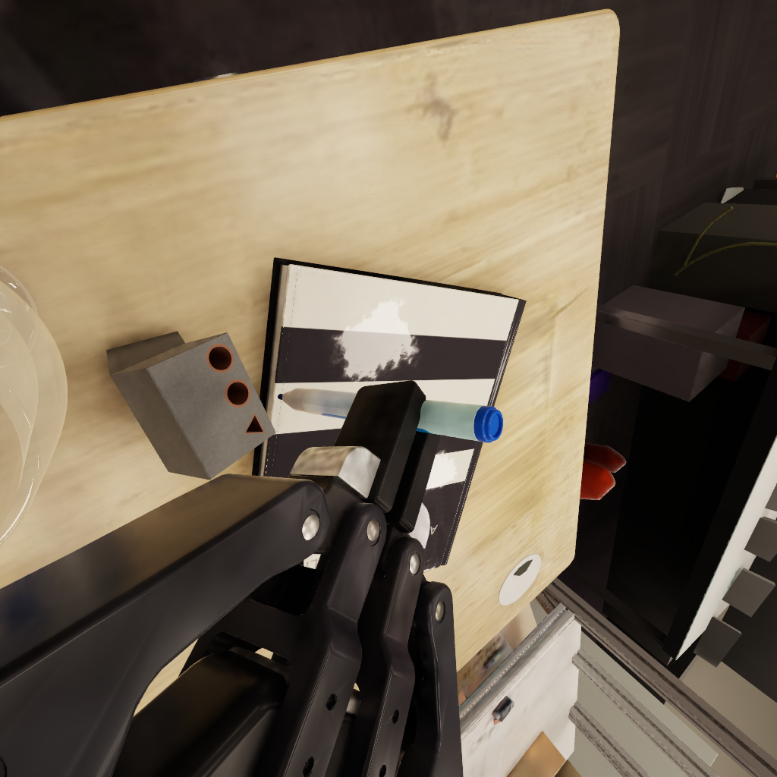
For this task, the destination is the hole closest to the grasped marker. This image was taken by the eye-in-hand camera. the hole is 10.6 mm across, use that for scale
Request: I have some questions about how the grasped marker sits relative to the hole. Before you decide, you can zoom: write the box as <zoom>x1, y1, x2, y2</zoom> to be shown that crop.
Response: <zoom>190, 290, 370, 470</zoom>
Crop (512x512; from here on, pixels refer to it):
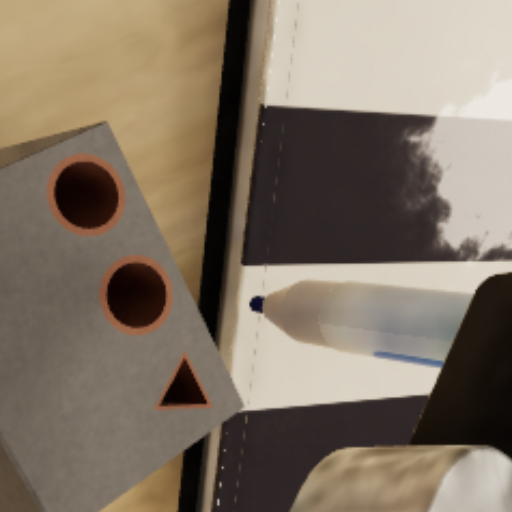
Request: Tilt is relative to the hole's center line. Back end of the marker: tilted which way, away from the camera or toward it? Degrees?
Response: Toward the camera, 2°
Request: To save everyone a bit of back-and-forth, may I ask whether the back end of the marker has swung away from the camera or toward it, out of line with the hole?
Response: Toward
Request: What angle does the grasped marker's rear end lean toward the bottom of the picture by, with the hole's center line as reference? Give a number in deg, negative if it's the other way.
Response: 6
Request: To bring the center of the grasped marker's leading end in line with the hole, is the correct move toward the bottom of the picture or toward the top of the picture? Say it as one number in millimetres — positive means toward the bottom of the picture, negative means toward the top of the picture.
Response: -2.5
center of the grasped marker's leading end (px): x=253, y=303
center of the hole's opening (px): x=137, y=295
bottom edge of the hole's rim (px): x=139, y=327
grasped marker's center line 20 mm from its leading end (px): x=338, y=315
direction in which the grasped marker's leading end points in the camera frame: [-0.75, -0.06, 0.66]
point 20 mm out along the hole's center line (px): x=207, y=289
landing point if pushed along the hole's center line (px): x=137, y=310
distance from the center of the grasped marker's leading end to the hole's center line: 2.5 mm
